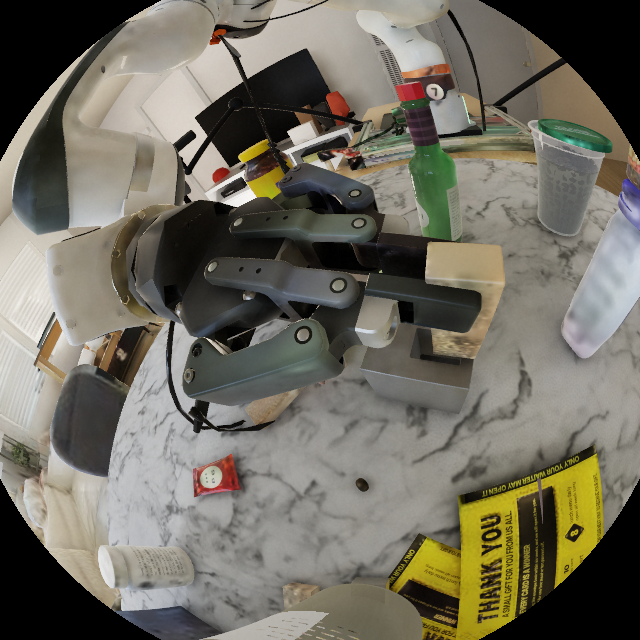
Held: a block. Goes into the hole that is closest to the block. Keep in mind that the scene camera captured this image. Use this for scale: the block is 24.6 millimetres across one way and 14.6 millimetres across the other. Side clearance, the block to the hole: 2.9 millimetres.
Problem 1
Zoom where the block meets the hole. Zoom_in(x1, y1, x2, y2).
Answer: zoom_in(340, 200, 550, 410)
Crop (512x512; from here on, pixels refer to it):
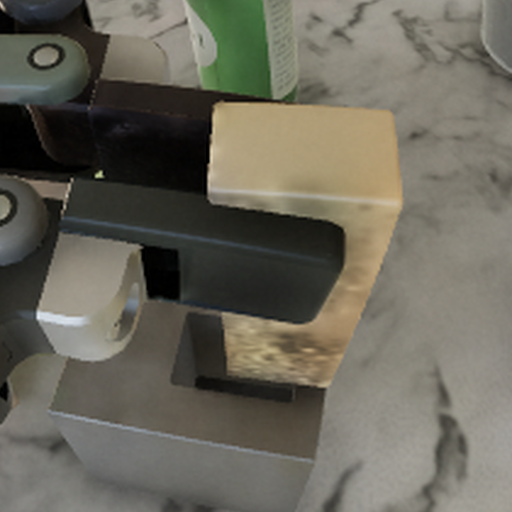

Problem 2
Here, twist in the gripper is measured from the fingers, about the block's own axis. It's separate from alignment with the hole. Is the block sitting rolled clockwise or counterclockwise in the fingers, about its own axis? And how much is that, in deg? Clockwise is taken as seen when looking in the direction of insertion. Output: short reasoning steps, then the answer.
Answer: Across its lower end, its midline runs from (231, 346) to (332, 358)
Square in the fingers, that would run from (231, 344) to (332, 359)
So it's rolled about 2° counterclockwise
Answer: counterclockwise, 2°

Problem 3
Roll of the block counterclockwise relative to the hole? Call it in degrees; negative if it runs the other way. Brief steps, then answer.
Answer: Across its lower end, its midline runs from (231, 346) to (332, 358)
Matched to the hole, that would run from (231, 344) to (332, 359)
So it's rolled about 2° counterclockwise
Answer: 2

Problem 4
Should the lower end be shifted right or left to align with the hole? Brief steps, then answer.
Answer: Lower end at (281, 352), hole at (238, 355)
Gap along the axis ≈ 3.5 mm
Pushed straight in, it lands at (281, 359)
Its miss has a component of 43.3 px right
Scale that way ≈ 4.05 px/mm
Offset = 43.3 / 4.05 = 10.7 mm
Answer: left

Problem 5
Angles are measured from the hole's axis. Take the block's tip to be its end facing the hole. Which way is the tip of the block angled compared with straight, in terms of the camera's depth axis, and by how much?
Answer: Away from the camera, 9°
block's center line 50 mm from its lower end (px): (297, 246)
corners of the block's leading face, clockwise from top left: (235, 317), (334, 328), (329, 388), (226, 376)
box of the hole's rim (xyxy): [168, 311, 303, 403]
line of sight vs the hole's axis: 28°
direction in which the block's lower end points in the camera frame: [0.44, 0.42, 0.80]
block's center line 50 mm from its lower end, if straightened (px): (290, 207)
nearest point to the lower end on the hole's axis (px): (237, 348)
